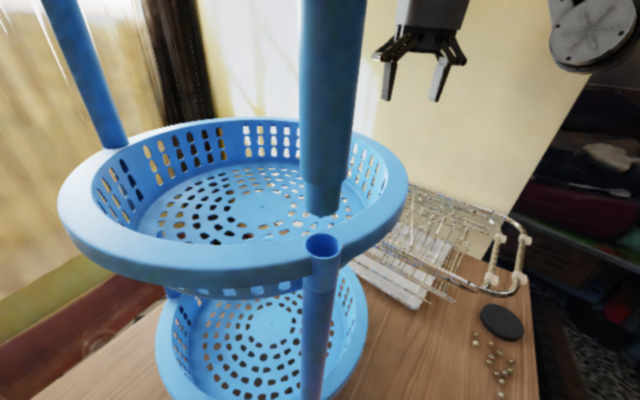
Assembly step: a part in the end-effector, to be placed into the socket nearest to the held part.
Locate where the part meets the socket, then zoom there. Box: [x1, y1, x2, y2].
[160, 70, 430, 340]
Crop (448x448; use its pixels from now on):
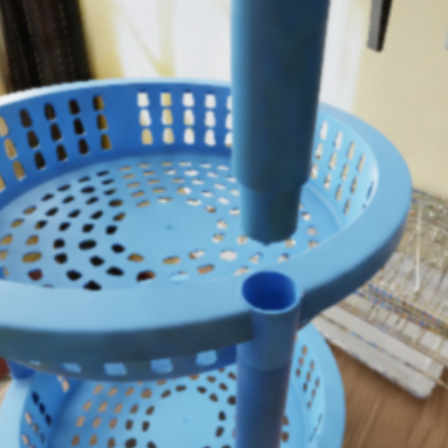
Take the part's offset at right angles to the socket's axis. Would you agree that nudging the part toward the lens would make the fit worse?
Yes
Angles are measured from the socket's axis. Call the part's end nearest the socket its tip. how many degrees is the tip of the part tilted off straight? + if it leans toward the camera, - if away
-3°
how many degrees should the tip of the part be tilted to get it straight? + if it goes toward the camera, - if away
+3°
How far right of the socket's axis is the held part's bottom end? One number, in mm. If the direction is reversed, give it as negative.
-2.1
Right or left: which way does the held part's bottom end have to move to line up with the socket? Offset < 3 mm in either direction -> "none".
none
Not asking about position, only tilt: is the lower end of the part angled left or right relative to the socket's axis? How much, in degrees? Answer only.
1 degree right
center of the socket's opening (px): [270, 290]
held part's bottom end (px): [268, 225]
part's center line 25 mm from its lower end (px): [272, 150]
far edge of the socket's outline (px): [271, 271]
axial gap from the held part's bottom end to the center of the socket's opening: 30.5 mm
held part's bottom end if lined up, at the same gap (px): [276, 216]
